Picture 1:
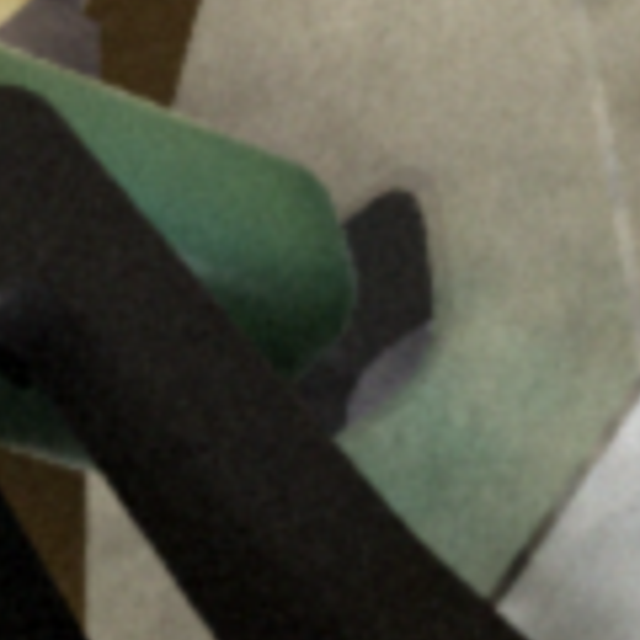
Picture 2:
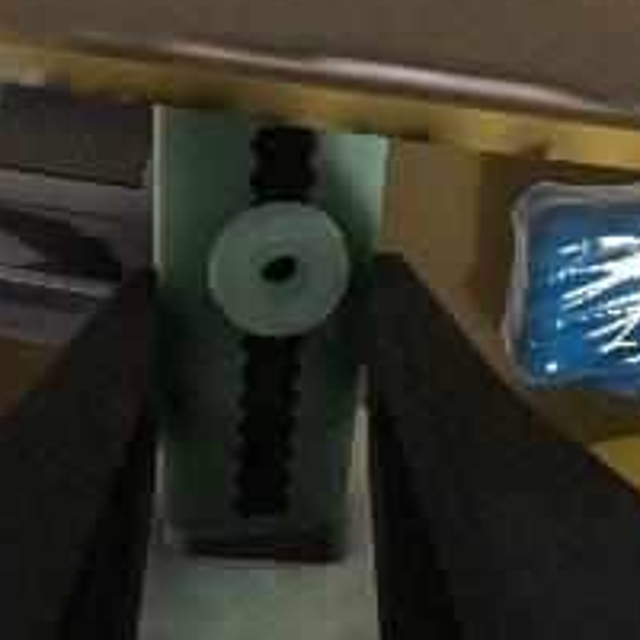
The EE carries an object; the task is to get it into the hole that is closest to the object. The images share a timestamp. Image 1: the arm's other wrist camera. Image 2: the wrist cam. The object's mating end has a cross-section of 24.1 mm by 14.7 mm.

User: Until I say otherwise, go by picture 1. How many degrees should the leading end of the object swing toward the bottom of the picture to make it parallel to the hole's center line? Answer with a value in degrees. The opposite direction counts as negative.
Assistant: 0
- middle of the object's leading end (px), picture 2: (248, 512)
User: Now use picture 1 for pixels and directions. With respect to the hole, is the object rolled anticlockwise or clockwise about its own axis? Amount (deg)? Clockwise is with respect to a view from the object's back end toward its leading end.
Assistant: anticlockwise, 12°
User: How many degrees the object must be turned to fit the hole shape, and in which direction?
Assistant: 12° clockwise
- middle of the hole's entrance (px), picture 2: (260, 525)
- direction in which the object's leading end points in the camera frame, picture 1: [0.87, 0.32, 0.37]
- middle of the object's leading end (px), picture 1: (272, 346)
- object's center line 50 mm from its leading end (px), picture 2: (268, 157)
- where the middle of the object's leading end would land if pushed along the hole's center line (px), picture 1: (294, 353)
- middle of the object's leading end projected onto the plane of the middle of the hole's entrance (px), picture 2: (247, 523)
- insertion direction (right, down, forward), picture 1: [0.87, 0.33, 0.37]
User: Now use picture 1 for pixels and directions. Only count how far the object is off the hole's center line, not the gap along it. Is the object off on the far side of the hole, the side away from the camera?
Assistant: Yes
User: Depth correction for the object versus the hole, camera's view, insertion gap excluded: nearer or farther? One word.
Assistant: nearer
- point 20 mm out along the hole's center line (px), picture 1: (62, 260)
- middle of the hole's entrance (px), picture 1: (310, 347)
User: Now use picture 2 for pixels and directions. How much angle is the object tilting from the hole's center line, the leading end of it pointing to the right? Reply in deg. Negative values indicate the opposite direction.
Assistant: 0
